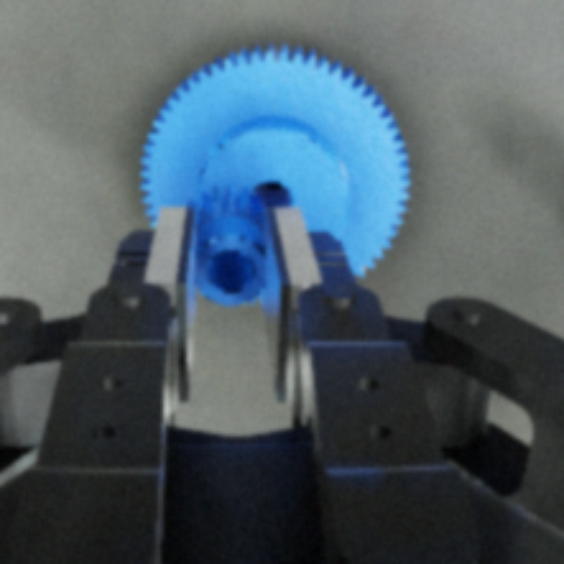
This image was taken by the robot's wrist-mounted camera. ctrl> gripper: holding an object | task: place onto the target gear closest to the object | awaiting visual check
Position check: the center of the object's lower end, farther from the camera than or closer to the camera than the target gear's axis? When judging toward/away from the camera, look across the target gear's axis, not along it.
farther
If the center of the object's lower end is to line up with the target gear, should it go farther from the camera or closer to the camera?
closer
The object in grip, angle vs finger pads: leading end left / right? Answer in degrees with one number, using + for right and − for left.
-1
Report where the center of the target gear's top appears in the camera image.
(271, 201)
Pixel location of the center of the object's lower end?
(228, 231)
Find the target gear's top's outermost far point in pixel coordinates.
(256, 269)
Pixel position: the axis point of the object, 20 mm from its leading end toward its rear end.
(230, 271)
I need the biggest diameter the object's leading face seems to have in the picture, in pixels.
101 px
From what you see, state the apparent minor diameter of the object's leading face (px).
93 px
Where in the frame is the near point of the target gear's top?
(287, 128)
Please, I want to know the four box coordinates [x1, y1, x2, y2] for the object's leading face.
[177, 183, 278, 276]
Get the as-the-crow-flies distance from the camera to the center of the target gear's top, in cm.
17.5 cm
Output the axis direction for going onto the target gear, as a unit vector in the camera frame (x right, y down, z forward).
[0.10, -0.28, 0.96]
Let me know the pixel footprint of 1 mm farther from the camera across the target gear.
4.4
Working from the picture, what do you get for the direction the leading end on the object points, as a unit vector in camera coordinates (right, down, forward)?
[-0.03, -0.29, 0.96]
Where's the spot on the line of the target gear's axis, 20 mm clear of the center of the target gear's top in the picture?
(266, 236)
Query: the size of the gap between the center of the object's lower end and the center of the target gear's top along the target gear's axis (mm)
2.6 mm
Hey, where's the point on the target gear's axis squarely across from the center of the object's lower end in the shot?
(270, 205)
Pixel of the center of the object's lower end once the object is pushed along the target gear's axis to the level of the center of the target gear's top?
(229, 226)
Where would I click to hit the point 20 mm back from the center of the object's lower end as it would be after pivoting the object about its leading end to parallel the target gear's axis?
(217, 270)
